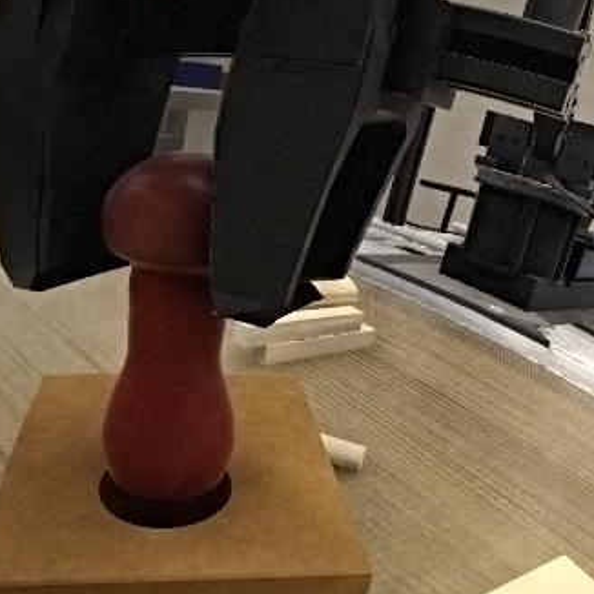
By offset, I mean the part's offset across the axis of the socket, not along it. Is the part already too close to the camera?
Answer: No
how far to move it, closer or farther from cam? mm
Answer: closer, 2 mm
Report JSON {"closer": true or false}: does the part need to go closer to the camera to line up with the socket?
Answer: {"closer": true}
